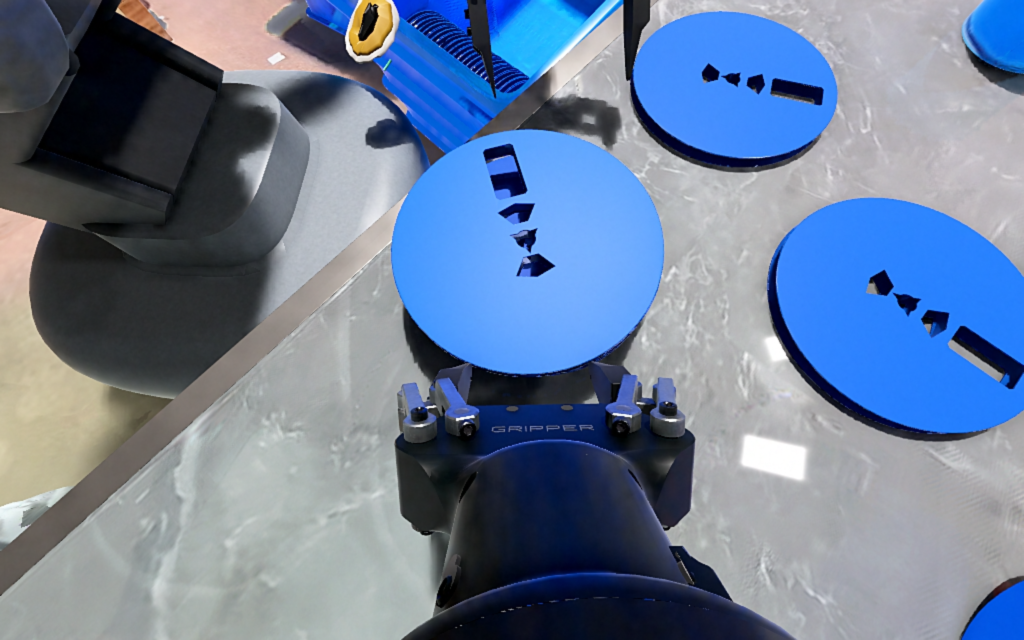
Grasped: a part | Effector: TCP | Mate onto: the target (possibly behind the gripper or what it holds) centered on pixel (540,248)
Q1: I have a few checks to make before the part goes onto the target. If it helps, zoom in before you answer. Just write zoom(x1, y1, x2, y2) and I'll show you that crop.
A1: zoom(350, 100, 800, 550)
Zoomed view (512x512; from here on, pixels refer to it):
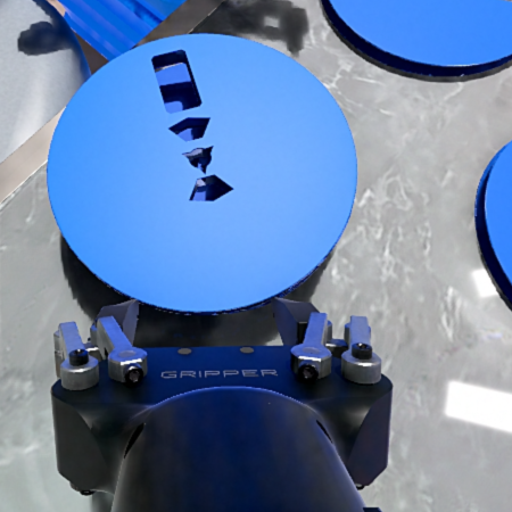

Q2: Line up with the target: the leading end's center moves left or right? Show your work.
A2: Leading end at x=200, y=167, target at x=216, y=168
Gap along the axis ≈ 19.8 mm
Pushed straight on, it lands at x=200, y=183
Its miss has a component of 16.1 px left
Scale that way ≈ 1.54 px/mm
Offset = 16.1 / 1.54 = 10.5 mm
So: Right

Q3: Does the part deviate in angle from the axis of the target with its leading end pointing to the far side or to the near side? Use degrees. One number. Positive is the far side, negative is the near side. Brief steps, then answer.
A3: If it were straight, the part would be seen about 30° from end-on
It's seen about 28° from end-on
Its rear end leans 30 - 28 = 2° to the near side, so its leading end points to the far side
So: 2

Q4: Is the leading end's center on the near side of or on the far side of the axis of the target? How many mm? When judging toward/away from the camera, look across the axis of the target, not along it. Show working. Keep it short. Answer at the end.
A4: Leading end at x=200, y=167, target at x=216, y=168
Gap along the axis ≈ 19.8 mm
Pushed straight on, it lands at x=200, y=183
Its miss has a component of 15.0 px to the near side
Scale that way ≈ 1.37 px/mm
Offset = 15.0 / 1.37 = 10.9 mm
So: 10.9 mm to the near side
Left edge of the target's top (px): x=81, y=165
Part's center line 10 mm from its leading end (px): x=200, y=159
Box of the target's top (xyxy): [81, 58, 355, 303]
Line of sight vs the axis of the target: 30°
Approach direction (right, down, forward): [0.04, 0.32, 0.95]
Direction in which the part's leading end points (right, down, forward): [0.04, 0.29, 0.95]
